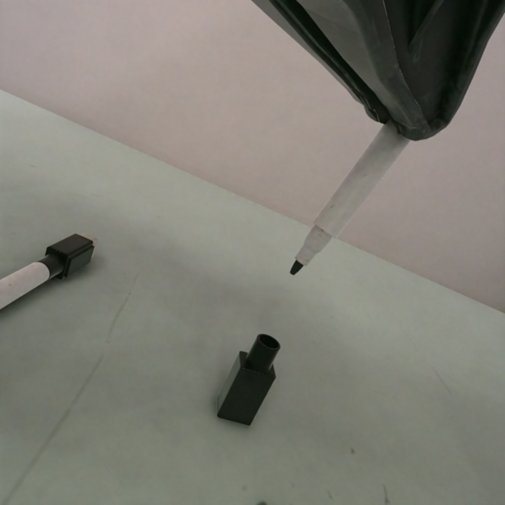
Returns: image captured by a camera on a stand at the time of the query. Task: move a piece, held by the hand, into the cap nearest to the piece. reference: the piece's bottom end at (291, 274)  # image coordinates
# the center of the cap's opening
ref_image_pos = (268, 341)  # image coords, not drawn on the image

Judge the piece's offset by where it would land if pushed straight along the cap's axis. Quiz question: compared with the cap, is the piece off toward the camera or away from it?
Toward it

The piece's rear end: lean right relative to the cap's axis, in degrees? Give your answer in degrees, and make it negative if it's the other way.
10

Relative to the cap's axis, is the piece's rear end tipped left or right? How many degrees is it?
Right, 10°

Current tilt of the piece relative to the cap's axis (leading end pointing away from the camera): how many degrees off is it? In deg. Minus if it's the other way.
-4

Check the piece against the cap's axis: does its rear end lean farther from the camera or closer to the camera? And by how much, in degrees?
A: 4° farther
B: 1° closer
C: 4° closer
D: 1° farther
A
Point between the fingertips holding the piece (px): (384, 134)
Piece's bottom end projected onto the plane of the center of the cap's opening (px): (259, 338)
